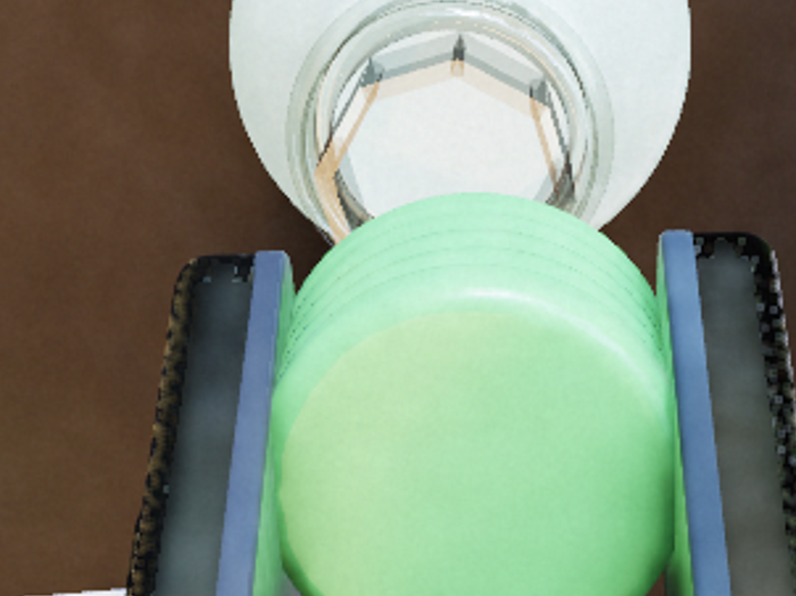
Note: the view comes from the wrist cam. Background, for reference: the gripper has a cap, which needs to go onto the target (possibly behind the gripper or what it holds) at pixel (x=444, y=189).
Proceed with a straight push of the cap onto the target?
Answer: Not yet. Tilt the cap's tail end 6° up in the image, pivoting on its leading end. Move the cap 2.8 mm left and 4.6 mm up in the image. Then guide it straight on.

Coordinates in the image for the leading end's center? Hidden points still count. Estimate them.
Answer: (476, 373)

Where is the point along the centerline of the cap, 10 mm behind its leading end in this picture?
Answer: (474, 436)

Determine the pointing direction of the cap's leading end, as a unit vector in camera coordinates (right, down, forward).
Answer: [-0.01, -0.33, 0.94]

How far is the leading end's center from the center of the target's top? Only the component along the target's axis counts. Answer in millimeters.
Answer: Hard to tell from nearly end-on: probably 28 to 47 mm. A side view would help.

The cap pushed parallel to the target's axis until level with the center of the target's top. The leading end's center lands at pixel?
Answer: (481, 247)
